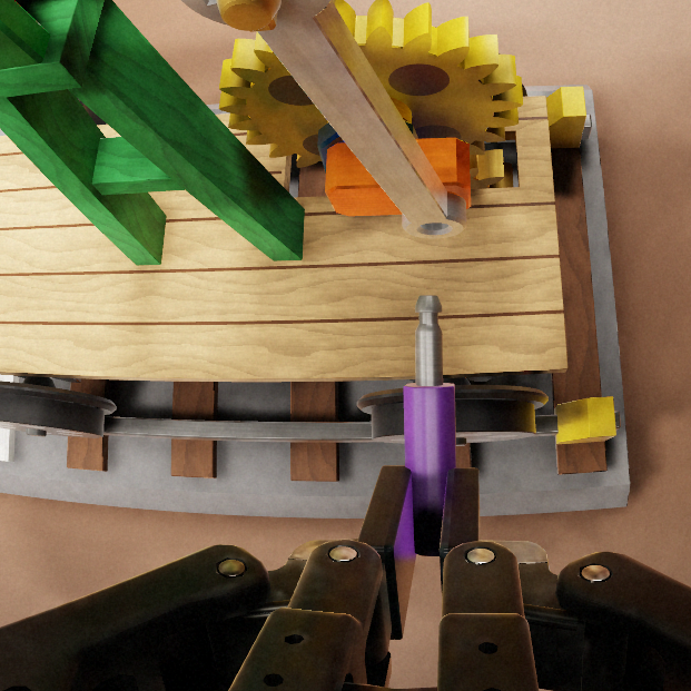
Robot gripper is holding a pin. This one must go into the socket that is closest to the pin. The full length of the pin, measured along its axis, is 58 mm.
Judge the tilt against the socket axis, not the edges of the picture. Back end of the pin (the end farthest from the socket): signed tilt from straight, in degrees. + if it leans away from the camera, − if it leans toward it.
13°

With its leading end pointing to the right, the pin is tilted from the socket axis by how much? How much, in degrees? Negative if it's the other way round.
+1

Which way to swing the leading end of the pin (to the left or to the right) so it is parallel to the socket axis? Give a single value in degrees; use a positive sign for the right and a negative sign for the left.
-1

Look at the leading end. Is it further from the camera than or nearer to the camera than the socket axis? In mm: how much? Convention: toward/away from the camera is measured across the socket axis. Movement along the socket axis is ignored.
3.6 mm nearer
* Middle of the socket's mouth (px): (434, 228)
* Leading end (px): (428, 295)
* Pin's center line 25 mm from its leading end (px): (429, 408)
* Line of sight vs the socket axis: 71°
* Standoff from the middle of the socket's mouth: 16.8 mm
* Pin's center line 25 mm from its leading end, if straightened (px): (431, 409)
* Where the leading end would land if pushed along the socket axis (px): (426, 223)
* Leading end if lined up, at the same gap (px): (436, 299)
